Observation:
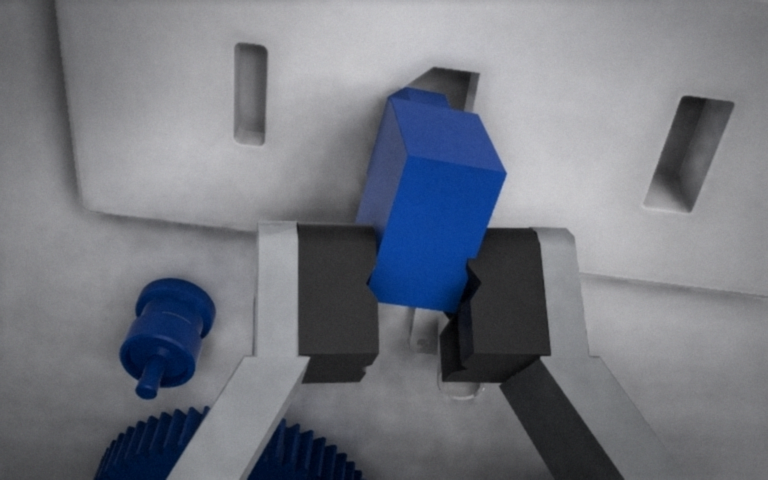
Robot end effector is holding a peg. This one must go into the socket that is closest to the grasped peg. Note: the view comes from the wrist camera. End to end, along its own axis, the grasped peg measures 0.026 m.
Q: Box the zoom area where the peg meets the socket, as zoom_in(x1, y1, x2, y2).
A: zoom_in(340, 20, 620, 300)
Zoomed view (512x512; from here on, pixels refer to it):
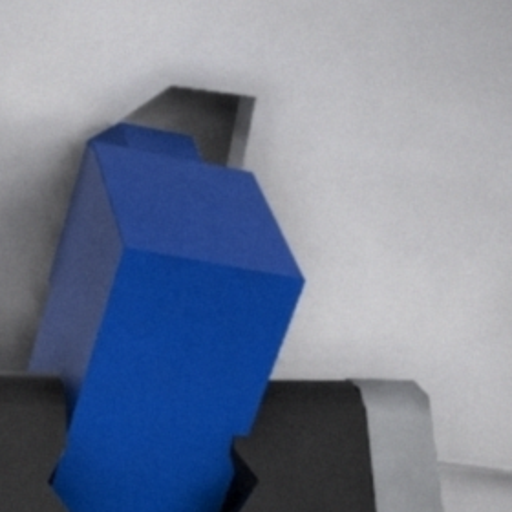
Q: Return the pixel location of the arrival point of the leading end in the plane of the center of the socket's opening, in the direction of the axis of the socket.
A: (116, 207)
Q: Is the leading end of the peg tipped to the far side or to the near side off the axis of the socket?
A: Far side
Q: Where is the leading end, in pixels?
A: (115, 220)
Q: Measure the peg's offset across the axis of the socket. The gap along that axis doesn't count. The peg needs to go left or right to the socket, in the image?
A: Right
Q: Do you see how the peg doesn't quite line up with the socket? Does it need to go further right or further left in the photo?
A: It needs to go further right.
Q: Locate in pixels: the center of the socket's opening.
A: (171, 194)
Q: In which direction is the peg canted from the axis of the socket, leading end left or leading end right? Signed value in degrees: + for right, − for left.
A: -10
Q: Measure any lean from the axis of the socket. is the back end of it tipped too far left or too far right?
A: right
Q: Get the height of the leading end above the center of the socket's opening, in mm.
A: 2.1
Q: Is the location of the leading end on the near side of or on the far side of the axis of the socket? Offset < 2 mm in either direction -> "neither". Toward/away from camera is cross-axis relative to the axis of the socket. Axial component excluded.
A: neither
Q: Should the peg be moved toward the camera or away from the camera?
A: toward the camera
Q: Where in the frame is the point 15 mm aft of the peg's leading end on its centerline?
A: (144, 314)
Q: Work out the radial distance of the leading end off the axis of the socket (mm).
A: 4.6
